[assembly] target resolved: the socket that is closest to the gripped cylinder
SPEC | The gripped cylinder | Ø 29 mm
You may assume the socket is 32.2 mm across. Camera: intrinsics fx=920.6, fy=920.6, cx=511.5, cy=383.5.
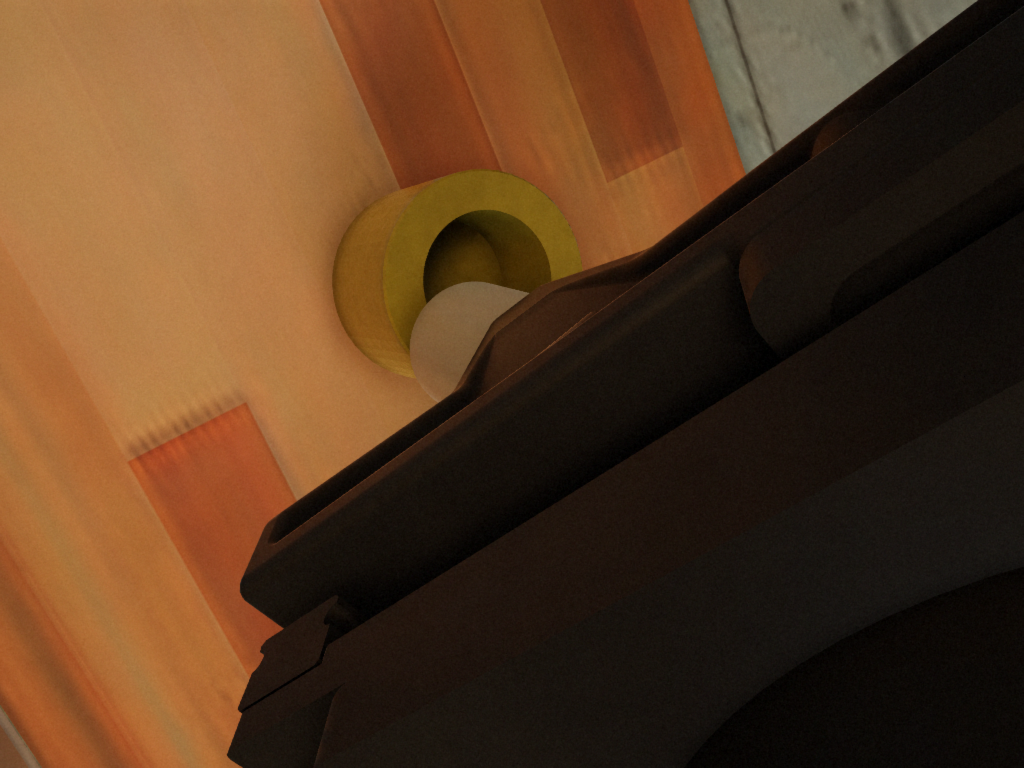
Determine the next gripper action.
Tilt the gripped cylinder's tail end 6° up in the image and 6° away from the camera, pivoting on its leading end. Shift the gripped cylinder 14.8 mm up in the image and 5.4 mm away from the camera. Then guide it straight in.
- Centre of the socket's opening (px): (489, 281)
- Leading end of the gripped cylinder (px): (473, 347)
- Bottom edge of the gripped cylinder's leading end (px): (469, 411)
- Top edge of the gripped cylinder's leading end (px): (477, 281)
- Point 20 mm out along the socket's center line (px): (530, 279)
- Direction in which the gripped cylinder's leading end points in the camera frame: [-0.34, -0.18, 0.92]
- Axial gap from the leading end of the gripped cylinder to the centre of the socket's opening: 4.3 mm
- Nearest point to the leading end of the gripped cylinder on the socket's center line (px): (497, 281)
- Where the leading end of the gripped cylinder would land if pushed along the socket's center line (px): (465, 346)
